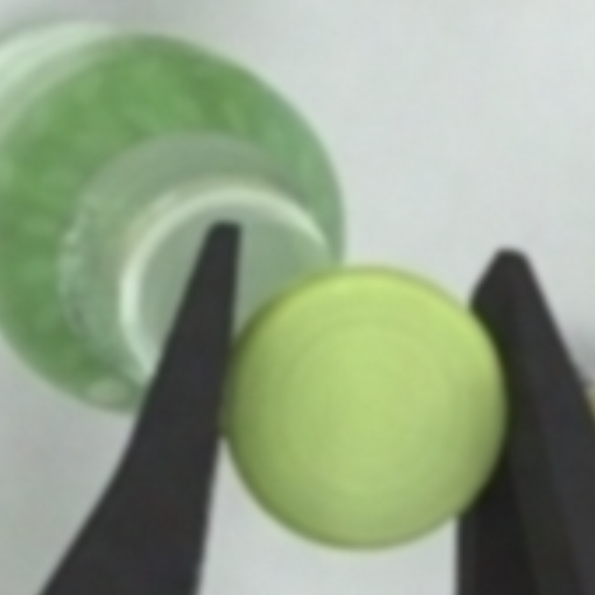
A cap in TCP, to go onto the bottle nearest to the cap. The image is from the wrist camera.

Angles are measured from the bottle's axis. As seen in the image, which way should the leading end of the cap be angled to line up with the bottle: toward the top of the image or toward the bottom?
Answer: top
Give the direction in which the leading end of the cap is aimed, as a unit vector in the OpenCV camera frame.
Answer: [-0.15, -0.01, 0.99]
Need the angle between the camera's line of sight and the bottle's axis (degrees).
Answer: 26
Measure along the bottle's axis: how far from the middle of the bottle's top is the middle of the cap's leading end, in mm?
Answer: 19.1 mm
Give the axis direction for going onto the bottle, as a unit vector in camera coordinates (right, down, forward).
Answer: [-0.44, -0.29, 0.85]
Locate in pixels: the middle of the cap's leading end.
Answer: (355, 400)
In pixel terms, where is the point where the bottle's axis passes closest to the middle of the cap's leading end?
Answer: (315, 371)
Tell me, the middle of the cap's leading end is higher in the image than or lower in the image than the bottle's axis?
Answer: lower
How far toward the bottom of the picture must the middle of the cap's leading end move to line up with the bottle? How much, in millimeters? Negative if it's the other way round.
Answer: -4.3
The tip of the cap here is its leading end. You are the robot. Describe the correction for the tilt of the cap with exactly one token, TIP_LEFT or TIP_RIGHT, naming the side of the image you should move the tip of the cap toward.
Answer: TIP_LEFT
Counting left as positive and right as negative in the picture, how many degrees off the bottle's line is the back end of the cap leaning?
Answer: 17°
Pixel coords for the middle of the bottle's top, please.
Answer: (258, 321)
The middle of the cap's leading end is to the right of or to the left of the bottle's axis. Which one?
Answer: right
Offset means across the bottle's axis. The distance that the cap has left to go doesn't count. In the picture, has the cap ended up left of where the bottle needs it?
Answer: No
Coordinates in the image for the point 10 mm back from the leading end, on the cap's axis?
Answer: (366, 408)
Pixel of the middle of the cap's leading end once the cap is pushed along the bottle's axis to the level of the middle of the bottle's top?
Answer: (294, 347)
